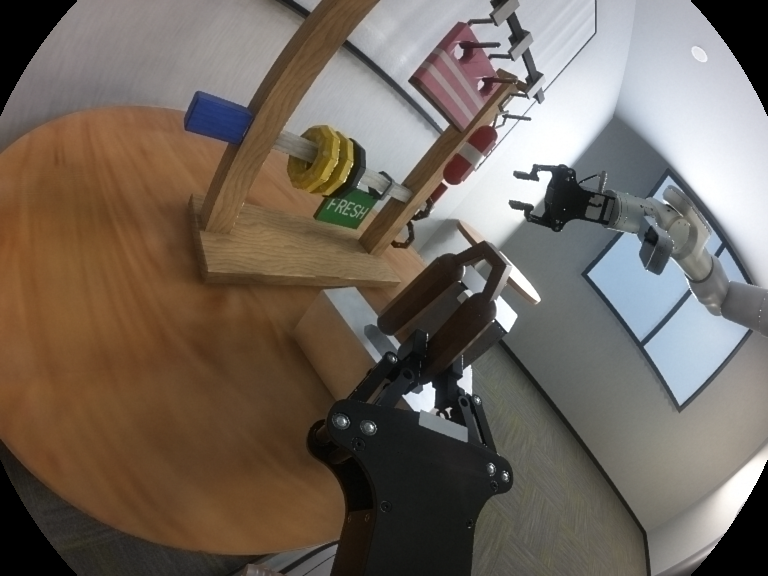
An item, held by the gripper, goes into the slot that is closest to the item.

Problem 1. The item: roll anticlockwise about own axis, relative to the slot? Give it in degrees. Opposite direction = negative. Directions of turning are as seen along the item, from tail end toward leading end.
-9
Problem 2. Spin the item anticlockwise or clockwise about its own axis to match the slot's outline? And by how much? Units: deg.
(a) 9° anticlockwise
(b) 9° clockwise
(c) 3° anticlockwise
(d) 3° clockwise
a
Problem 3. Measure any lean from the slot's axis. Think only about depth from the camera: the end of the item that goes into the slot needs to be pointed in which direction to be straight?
Toward the camera
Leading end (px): (397, 353)
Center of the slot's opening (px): (393, 358)
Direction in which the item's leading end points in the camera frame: [-0.55, 0.67, 0.50]
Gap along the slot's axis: 4 mm
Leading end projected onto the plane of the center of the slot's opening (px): (393, 357)
